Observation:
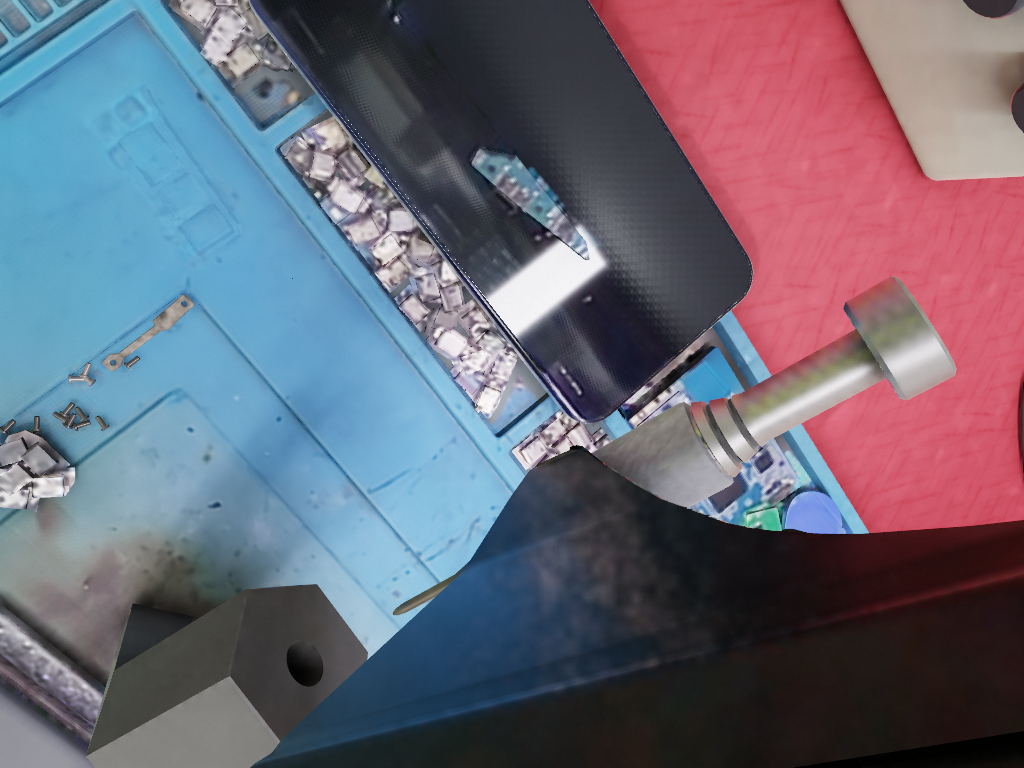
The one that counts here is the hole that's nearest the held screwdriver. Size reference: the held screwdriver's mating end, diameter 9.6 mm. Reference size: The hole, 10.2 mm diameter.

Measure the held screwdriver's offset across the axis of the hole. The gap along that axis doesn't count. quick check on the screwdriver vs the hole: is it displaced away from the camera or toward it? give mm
toward the camera, 4.8 mm
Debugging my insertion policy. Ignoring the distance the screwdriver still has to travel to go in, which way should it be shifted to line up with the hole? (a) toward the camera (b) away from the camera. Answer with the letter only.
b
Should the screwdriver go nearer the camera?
No
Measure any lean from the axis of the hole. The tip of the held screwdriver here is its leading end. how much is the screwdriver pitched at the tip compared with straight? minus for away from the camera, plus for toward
+5°
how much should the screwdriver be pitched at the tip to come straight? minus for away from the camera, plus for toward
-5°
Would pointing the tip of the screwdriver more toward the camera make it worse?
Yes
